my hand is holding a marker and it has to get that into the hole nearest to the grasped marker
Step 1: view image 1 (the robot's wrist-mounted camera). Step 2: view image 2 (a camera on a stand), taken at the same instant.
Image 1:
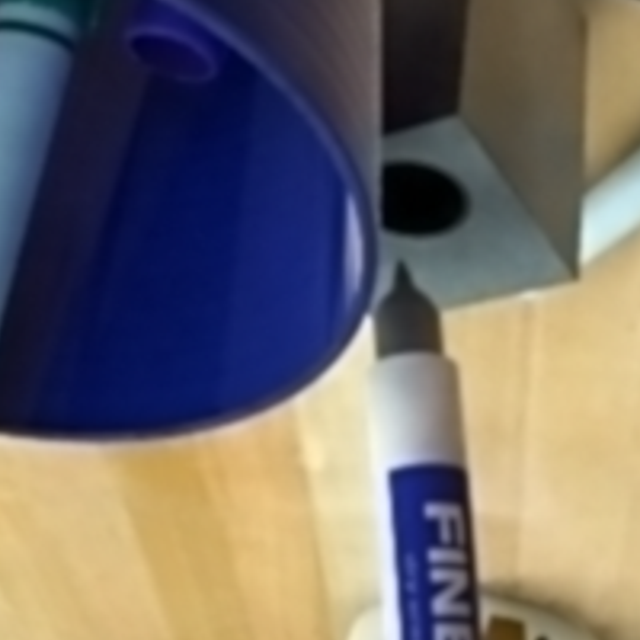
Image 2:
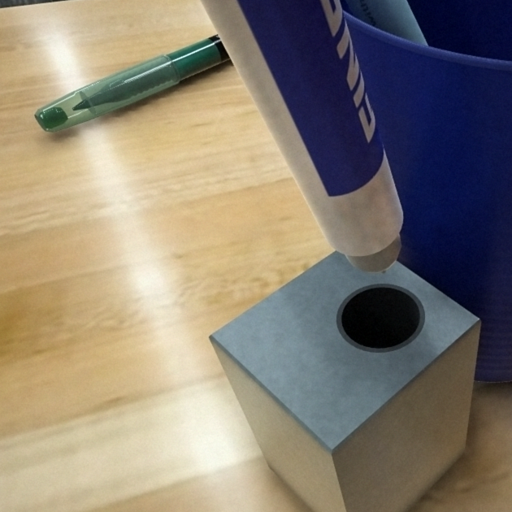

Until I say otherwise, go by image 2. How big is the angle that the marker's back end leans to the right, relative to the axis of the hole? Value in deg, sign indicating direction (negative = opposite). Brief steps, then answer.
Leading end at x=383, y=271
30 mm back along its center line: x=334, y=149
If it were straight, that would be at x=371, y=107
The difference has a component of 39.9 px to the left
At about 8.26 px/mm, that's 39.9 / 8.26 = 4.8 mm
Its back end leans asin(4.8 / 30) = 9° that way, so its leading end points to the right
Final answer: -9

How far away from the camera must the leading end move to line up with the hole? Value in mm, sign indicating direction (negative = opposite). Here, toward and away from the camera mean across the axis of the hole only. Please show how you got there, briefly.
Image 2: leading end at x=383, y=271, hole at x=380, y=316
Image 1: leading end at x=400, y=261, hole at x=410, y=200
Let g be the gap along the axis, d the offset away from image 2's camera, and s the offset to the right in image 2
s ≈ 1.0 mm
In image 2 it looks 7.4 mm out along the axis: 0.63 g + 0.78 d - 0.01 s = 7.4
In image 1 it looks 7.8 mm out along the axis: 0.76 g - 0.08 d - 0.64 s = 7.8
Solving: g = 11.2 mm, d = 0.5 mm
Final answer: -0.5

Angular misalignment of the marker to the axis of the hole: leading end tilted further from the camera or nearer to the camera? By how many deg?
further, 13 degrees
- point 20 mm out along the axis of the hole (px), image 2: x=374, y=234
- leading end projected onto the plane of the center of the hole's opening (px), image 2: x=386, y=314
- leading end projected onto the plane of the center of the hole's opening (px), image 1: x=409, y=194

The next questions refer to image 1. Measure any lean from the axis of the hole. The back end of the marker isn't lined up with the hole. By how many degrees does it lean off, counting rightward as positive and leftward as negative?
+12°
